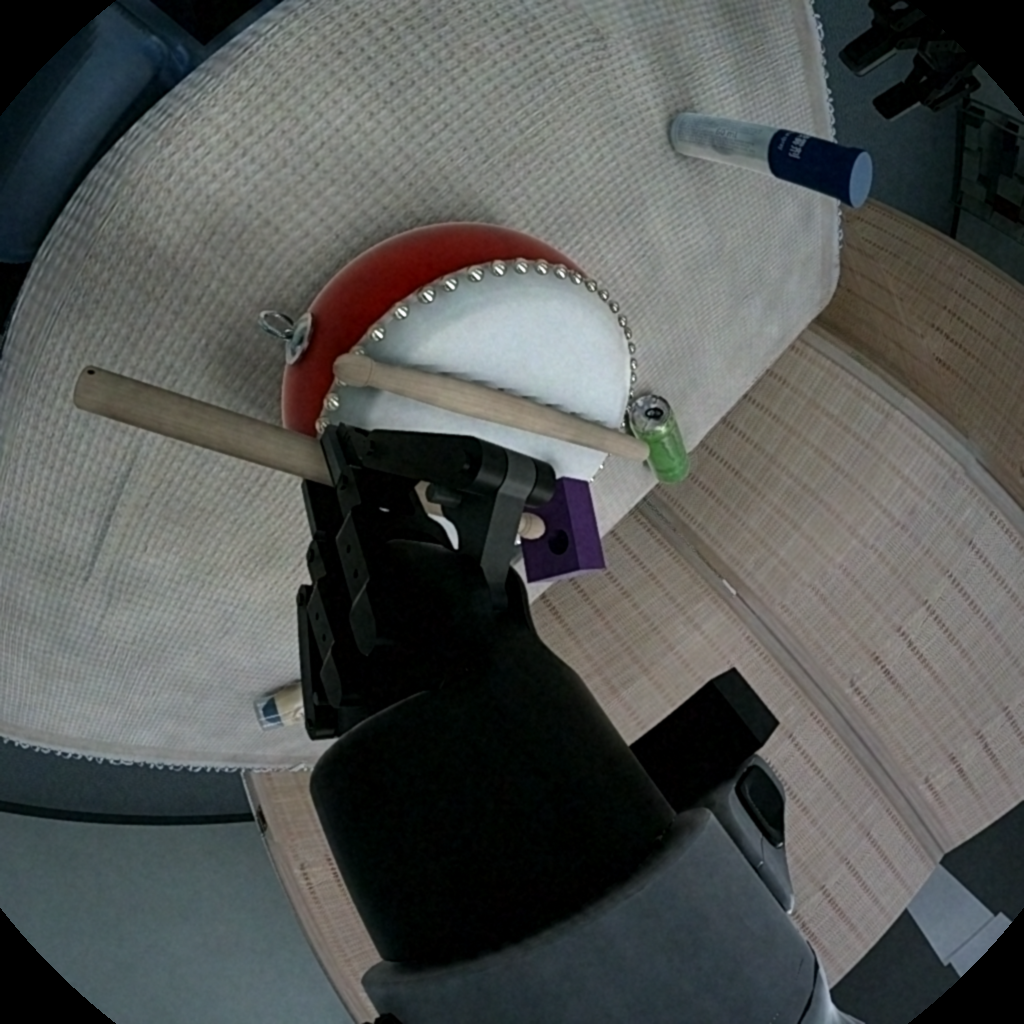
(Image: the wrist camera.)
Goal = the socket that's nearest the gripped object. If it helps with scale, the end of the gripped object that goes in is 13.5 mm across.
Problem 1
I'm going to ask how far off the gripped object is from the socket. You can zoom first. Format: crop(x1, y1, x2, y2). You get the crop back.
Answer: crop(500, 480, 600, 580)
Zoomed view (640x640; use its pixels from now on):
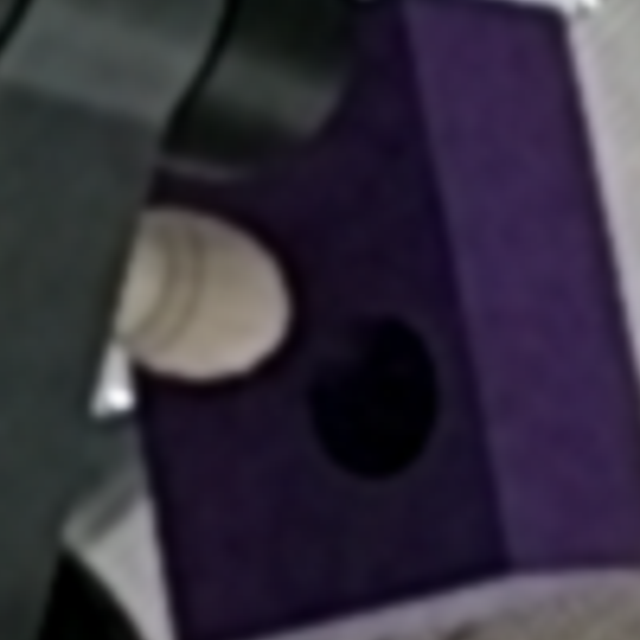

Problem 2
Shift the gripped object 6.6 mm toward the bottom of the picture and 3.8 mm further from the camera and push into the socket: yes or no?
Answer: No. Tilt the gripped object's tail end 11° toward the bottom of the picture and 5° nearer to the camera, pivoting on its leading end. Then make that move, and guide it straight in.

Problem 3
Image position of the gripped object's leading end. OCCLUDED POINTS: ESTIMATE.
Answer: [267, 319]

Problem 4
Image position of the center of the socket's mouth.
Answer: [372, 395]

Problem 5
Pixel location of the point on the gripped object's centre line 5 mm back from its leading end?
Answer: [225, 306]

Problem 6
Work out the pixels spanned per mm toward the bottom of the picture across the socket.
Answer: 10.7

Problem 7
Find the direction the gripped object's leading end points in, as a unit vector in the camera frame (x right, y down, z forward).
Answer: [0.76, 0.24, 0.61]

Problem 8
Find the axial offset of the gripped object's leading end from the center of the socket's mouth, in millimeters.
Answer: 19.2 mm

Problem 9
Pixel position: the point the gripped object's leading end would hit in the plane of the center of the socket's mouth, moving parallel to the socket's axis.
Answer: [405, 325]

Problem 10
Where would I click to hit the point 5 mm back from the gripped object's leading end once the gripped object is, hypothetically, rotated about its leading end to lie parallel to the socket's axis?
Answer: [228, 317]
